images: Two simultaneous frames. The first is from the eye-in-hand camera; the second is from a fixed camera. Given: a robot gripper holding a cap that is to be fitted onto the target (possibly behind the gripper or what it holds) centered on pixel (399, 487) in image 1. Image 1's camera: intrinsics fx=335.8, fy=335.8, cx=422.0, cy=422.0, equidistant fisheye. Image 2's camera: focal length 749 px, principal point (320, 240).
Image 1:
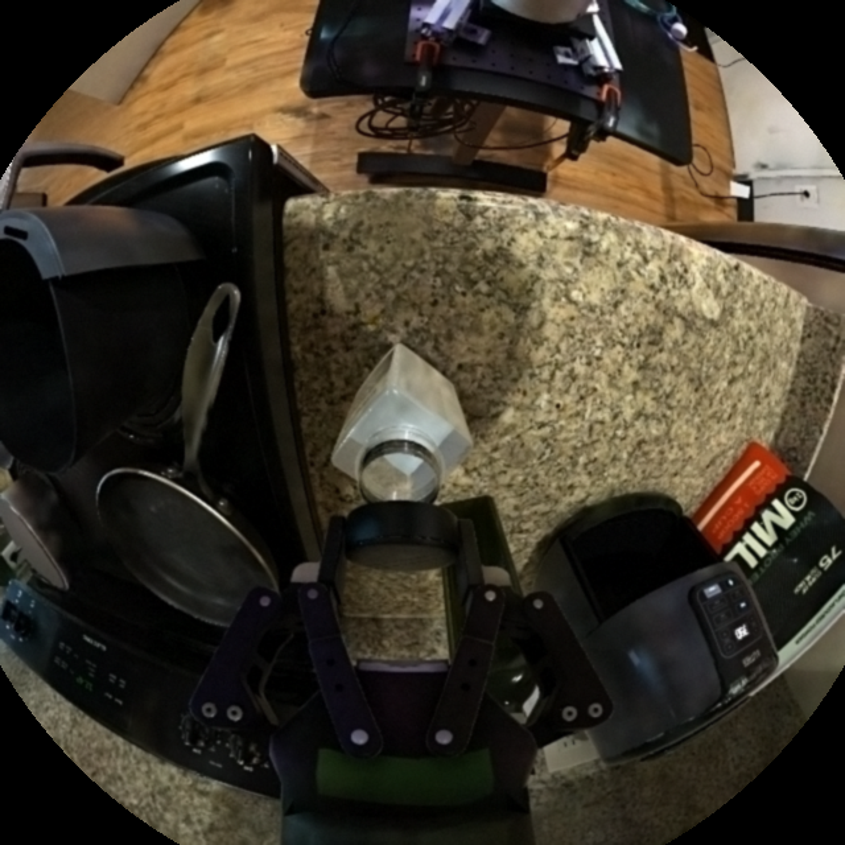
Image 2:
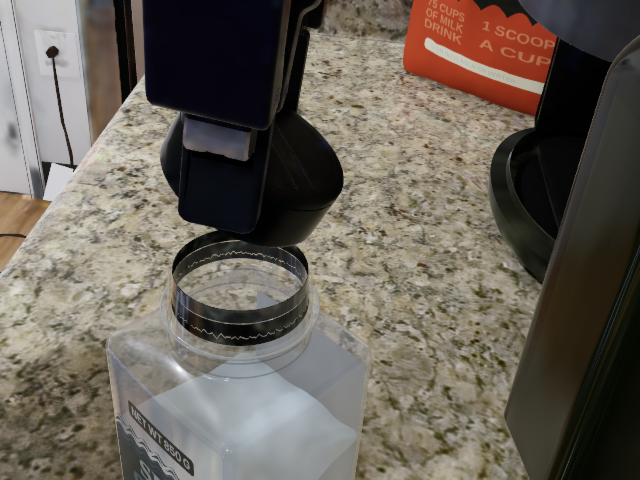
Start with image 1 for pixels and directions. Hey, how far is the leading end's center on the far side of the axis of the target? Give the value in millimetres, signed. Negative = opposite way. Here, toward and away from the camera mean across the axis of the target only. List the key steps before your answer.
Image 1: leading end at (401, 522), target at (399, 487)
Image 2: leading end at (240, 185), target at (241, 266)
Let g be the gap along the axis, d the offset away from image 1's camera, and s the offset to the right in image 1
s ≈ 2.1 mm
In image 1 it looks 17.5 mm out along the axis: 0.6 g + 0.8 d - 0.01 s = 17.5
In image 2 it looks 25.7 mm out along the axis: 0.8 g - 0.14 d + 0.59 s = 25.7
Solving: g = 30.4 mm, d = -0.9 mm
So: -0.9
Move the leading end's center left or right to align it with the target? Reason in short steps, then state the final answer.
Leading end at (401, 522), target at (399, 487)
Gap along the axis ≈ 30.6 mm
Pushed straight on, it lands at (403, 486)
Its miss has a component of 3.7 px right
Scale that way ≈ 1.76 px/mm
Offset = 3.7 / 1.76 = 2.1 mm
So: left
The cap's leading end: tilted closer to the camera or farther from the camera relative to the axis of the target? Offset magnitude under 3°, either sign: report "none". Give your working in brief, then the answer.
If it were straight, the cap would be seen about 43° from end-on
It's seen about 69° from end-on
Its tail end leans 69 - 43 = 26° farther from the camera, so its leading end points closer to the camera
So: closer
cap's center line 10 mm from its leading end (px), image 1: (401, 541)
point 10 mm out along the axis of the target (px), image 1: (398, 498)
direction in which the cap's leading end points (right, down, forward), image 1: [-0.01, -0.79, 0.62]
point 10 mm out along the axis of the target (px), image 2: (241, 242)
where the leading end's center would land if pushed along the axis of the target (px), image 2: (239, 262)
